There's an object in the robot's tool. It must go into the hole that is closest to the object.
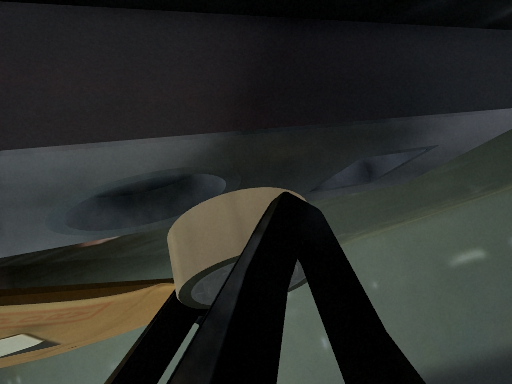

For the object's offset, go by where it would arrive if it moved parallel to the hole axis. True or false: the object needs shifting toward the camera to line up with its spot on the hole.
True
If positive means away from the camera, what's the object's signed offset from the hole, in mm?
+11.0 mm
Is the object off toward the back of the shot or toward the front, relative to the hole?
Toward the back
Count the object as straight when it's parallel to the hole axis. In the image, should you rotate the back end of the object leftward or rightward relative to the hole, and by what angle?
Rightward, 3°
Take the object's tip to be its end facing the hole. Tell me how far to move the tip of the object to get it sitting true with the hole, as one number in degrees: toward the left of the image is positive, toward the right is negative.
3°
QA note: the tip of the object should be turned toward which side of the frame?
Left
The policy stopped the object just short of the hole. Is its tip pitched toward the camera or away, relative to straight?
Its tip is pitched away from the camera.
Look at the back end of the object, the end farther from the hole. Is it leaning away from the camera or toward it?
Toward it
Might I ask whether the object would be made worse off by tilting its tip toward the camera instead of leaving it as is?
No
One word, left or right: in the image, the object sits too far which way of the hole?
right
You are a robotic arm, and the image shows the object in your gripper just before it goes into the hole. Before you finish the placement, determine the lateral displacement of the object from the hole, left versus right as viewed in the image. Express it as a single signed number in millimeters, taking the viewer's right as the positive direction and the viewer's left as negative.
+22.6 mm
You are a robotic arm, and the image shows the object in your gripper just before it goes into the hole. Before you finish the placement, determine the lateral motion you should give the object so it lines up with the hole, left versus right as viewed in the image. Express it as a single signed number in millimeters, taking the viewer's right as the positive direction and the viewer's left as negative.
-22.6 mm
